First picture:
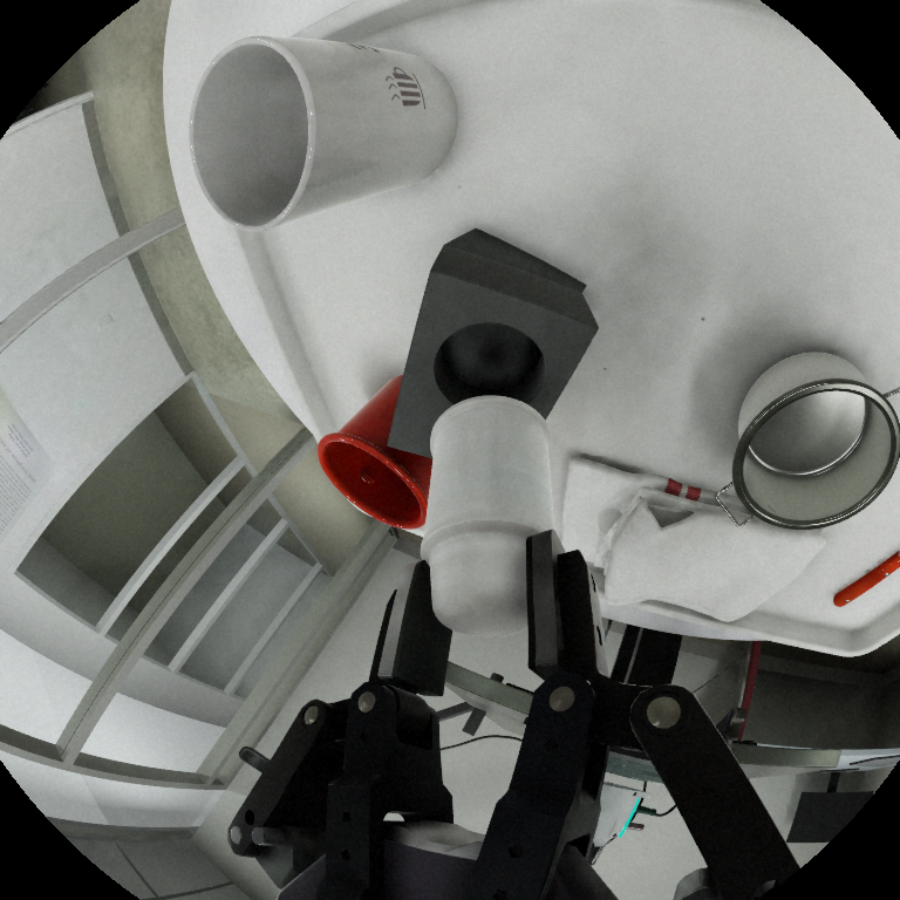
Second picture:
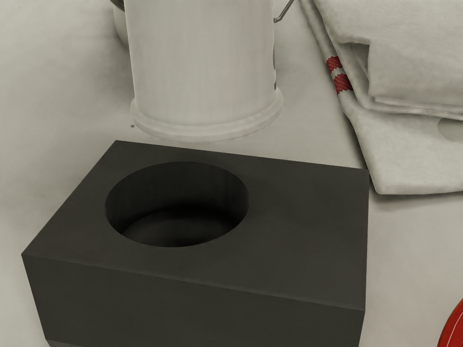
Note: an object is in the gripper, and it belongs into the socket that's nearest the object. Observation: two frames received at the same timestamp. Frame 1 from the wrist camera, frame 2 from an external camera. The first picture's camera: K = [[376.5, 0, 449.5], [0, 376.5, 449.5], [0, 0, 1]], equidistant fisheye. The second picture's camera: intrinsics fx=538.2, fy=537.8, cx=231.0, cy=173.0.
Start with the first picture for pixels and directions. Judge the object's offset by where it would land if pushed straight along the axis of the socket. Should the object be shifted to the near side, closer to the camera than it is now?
Yes
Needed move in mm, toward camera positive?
10.7 mm
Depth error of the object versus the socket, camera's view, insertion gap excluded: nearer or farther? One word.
farther
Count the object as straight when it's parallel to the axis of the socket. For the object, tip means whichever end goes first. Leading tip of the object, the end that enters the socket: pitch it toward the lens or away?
Toward the lens
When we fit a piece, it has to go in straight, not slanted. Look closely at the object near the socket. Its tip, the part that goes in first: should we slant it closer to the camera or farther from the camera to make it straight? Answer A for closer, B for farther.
A
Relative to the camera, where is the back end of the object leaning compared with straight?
Toward the camera
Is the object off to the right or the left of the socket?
It's off to the right.
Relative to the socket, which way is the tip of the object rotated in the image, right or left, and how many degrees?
Left, 1.6 degrees
